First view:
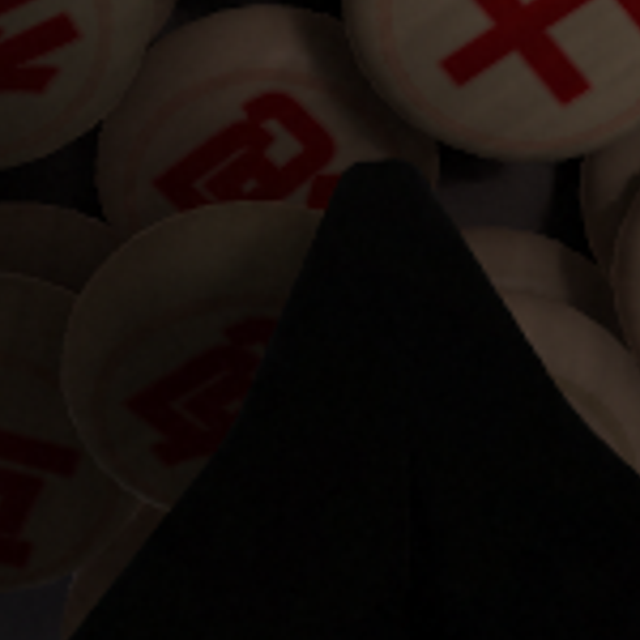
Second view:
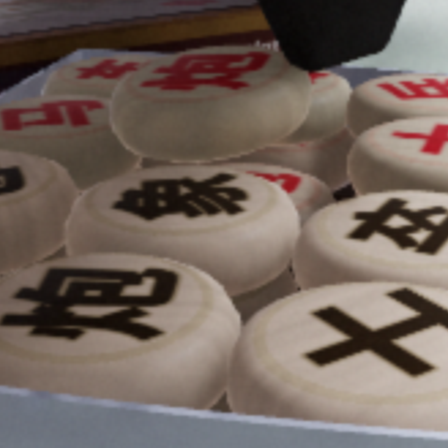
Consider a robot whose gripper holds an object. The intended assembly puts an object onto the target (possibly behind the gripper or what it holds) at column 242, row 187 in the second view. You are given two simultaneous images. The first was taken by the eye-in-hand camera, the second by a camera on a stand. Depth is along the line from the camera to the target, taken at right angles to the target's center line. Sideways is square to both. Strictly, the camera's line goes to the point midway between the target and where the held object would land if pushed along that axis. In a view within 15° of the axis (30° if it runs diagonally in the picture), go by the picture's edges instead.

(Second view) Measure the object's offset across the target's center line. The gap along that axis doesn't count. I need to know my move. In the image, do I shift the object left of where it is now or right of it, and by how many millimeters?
Right of it, 3.7 mm
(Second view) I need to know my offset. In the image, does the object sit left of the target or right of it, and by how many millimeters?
Left of it, 3.7 mm
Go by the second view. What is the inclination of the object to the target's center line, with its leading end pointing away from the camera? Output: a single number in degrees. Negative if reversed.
5
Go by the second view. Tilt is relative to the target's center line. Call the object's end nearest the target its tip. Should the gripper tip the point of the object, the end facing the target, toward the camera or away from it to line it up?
Toward the camera
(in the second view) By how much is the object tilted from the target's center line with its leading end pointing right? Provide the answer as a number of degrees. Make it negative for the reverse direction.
7
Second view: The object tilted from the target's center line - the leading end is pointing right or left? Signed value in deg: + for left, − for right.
-7
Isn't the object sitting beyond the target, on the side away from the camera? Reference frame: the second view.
No
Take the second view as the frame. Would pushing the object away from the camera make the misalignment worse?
No
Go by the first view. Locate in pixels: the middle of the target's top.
(265, 196)
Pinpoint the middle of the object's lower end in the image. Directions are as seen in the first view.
(256, 320)
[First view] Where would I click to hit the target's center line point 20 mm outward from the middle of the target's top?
(256, 383)
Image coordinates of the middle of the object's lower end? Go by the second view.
(214, 129)
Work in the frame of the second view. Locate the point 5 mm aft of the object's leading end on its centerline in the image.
(209, 93)
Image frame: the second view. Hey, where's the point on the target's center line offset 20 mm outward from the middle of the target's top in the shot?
(243, 42)
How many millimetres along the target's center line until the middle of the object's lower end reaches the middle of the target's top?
8.8 mm
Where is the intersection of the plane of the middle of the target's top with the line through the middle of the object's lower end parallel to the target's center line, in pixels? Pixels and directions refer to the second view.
(214, 193)
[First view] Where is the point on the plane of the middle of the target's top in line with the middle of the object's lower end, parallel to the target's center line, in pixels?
(260, 242)
